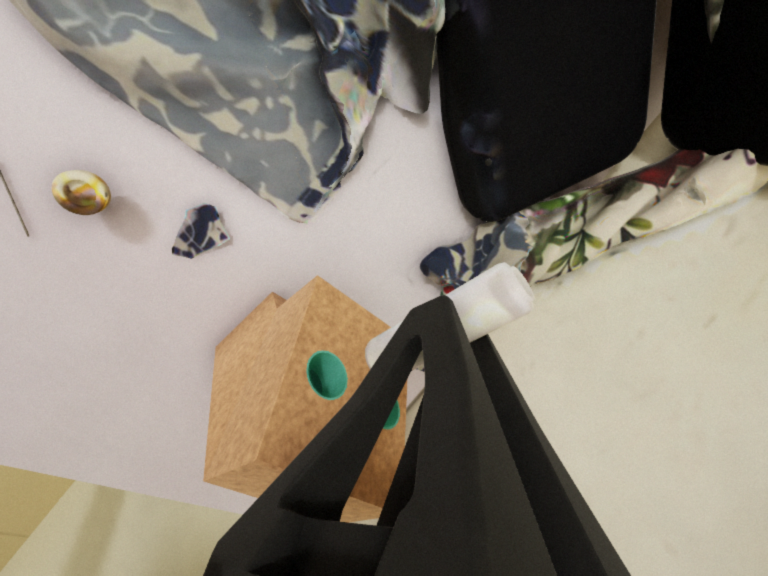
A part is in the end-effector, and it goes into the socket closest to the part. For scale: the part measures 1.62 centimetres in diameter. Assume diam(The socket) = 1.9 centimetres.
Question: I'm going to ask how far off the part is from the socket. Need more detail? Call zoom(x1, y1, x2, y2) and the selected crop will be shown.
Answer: zoom(310, 200, 600, 490)
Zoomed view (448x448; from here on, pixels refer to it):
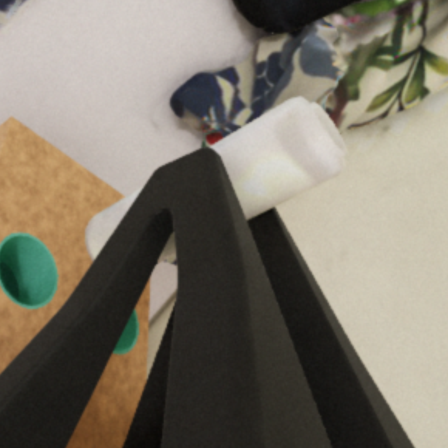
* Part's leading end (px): (103, 250)
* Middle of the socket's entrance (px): (27, 269)
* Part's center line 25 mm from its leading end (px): (186, 205)
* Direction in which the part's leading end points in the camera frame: [-0.71, 0.49, 0.51]
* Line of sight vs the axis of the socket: 42°
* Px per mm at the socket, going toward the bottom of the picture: 3.8
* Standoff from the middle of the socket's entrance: 2.68 cm
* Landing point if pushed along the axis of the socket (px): (34, 285)

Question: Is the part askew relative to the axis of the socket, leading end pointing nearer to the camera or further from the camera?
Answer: Nearer
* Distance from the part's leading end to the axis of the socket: 0.46 cm
